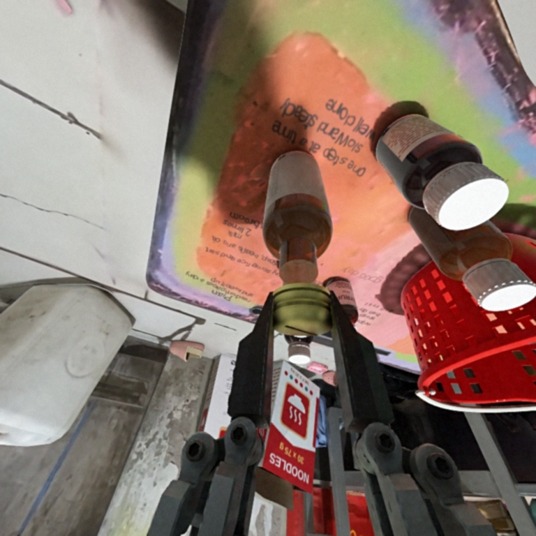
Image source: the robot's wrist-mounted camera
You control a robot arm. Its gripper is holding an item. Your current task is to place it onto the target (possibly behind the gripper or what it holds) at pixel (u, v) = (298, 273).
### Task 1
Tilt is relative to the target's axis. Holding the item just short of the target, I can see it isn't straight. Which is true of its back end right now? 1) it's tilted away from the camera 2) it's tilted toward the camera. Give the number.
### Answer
1
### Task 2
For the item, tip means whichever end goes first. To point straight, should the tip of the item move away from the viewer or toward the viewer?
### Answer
away
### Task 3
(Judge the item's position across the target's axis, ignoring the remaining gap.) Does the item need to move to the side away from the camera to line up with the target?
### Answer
No
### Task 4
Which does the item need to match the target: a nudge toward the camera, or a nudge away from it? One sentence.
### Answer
It needs a nudge toward the camera.
